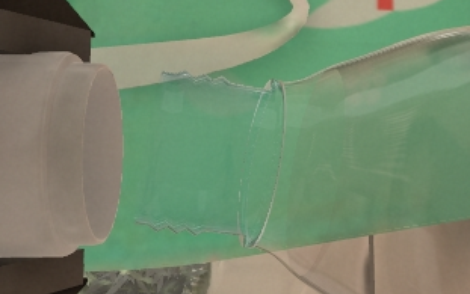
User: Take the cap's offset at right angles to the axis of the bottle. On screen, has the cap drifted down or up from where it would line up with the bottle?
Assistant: Down

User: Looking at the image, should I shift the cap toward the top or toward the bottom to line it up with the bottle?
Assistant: Shift it toward the top of the image.

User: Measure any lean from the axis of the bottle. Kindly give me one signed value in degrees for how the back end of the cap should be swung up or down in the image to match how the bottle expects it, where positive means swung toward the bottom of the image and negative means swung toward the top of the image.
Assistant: -9°

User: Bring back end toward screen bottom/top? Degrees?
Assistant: Toward screen top, 9°

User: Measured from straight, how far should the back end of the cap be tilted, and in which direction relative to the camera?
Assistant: 13°, toward the camera

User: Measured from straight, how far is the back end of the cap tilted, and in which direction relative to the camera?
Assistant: 13°, away from the camera

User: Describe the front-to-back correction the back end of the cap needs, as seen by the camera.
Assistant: Leaning toward the camera
